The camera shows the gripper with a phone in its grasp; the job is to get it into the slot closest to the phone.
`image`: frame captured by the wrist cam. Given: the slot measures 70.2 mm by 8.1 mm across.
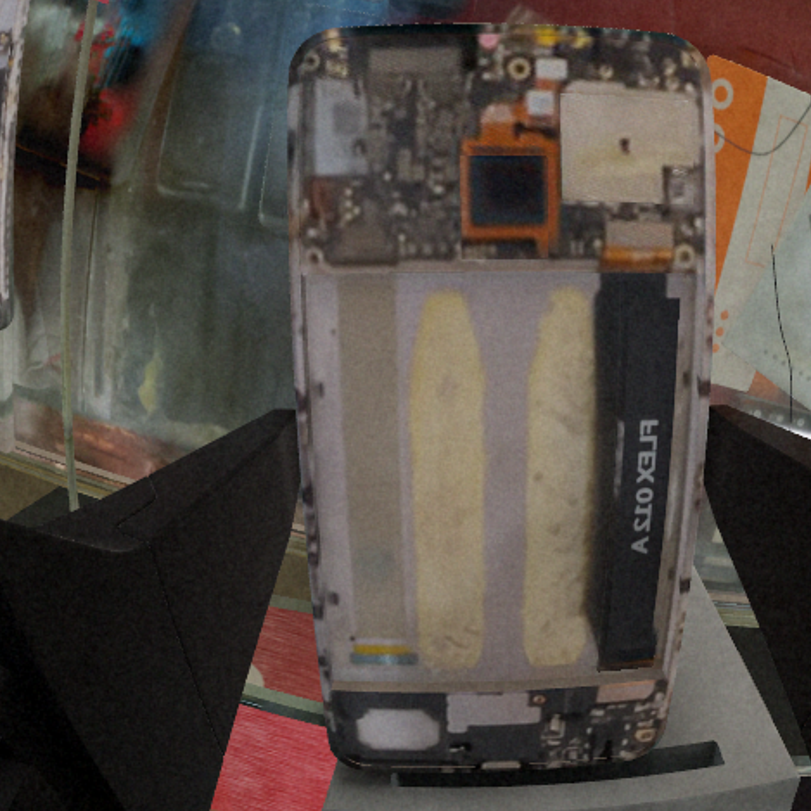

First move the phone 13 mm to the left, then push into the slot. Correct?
No. That move goes the wrong way. Swing the phone's tail end 3.7 degrees to the left, pivoting on its leading end. Twist it 4.5 degrees clockwise, as seen from its tail end. Move the phone 13 mm to the right. Then guide it straight in.
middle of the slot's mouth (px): (558, 770)
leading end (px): (496, 762)
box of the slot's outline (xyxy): [389, 739, 725, 786]
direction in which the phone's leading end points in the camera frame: [0.01, 0.99, 0.13]
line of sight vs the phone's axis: 46.0 degrees
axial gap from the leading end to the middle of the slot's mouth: 3 mm
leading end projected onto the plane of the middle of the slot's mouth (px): (497, 772)
